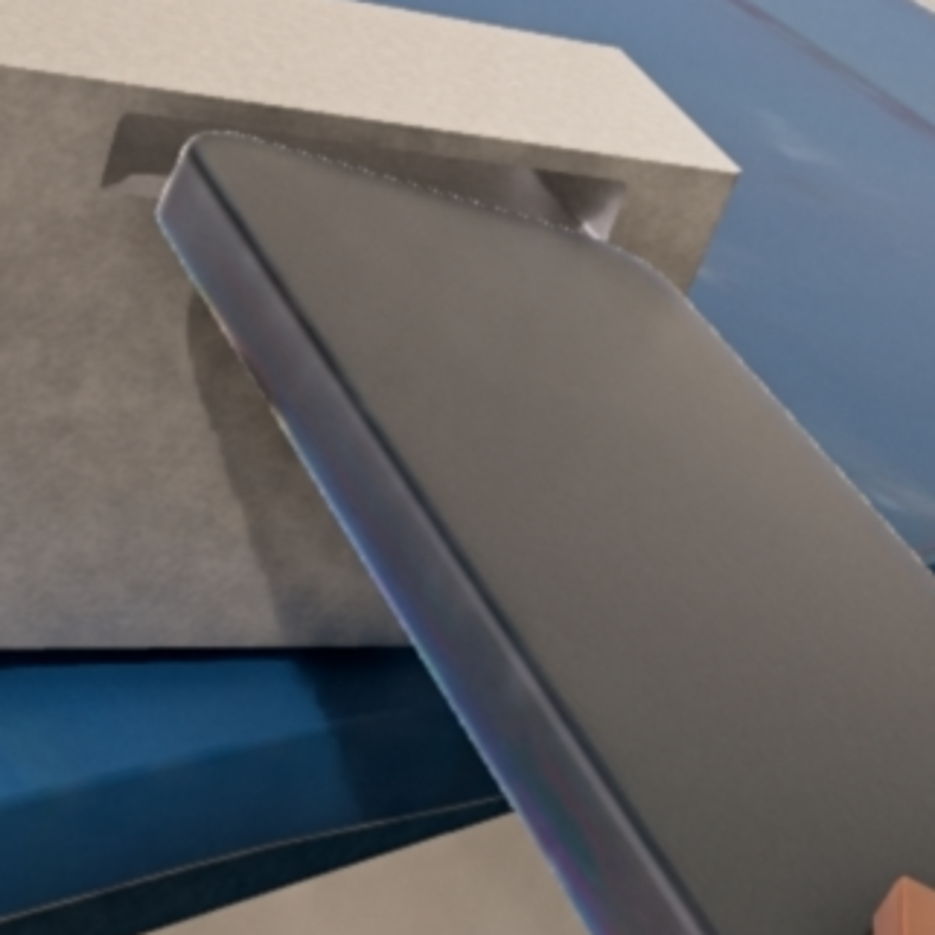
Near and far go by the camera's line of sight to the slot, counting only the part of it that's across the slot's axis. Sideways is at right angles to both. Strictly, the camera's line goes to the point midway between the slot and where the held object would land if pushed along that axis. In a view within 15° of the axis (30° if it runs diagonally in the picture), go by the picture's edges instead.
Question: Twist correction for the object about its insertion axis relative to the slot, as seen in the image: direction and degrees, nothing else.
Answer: counterclockwise 8°
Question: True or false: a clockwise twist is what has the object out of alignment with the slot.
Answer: True
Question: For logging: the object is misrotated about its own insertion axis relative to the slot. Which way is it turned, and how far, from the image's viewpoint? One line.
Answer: clockwise 8 degrees
